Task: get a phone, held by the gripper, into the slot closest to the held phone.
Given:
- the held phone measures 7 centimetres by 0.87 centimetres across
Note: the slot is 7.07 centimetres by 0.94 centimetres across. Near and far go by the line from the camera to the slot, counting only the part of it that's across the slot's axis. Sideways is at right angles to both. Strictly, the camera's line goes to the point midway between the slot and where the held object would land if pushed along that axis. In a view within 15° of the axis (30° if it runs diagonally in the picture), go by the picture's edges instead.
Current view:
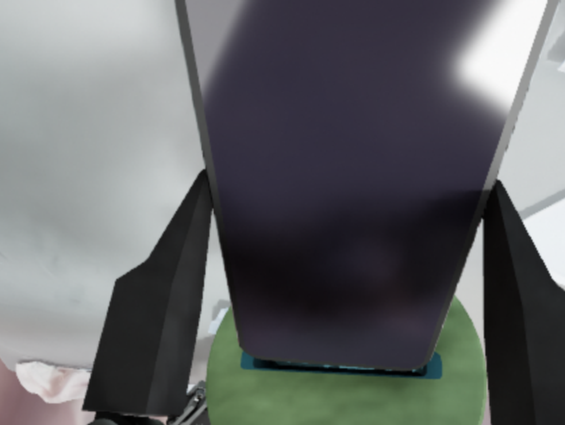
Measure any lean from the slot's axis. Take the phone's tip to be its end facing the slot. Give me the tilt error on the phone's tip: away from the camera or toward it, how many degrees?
Toward the camera, 12°

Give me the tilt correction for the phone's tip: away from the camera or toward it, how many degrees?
Away from the camera, 12°

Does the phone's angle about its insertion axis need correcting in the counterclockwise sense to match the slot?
No.

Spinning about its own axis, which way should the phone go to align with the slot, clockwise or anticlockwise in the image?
It should go clockwise.

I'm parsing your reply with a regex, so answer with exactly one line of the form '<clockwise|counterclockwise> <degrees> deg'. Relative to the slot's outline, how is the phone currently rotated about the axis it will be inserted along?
counterclockwise 2 deg

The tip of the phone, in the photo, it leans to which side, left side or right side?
left

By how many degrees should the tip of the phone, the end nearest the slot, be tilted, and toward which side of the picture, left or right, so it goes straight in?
18° to the right

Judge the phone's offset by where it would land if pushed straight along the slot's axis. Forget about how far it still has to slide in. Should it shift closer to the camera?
No

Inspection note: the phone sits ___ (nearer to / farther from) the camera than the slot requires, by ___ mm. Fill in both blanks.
Nearer to, 1.9 mm

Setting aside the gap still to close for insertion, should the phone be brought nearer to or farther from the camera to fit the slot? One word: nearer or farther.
farther
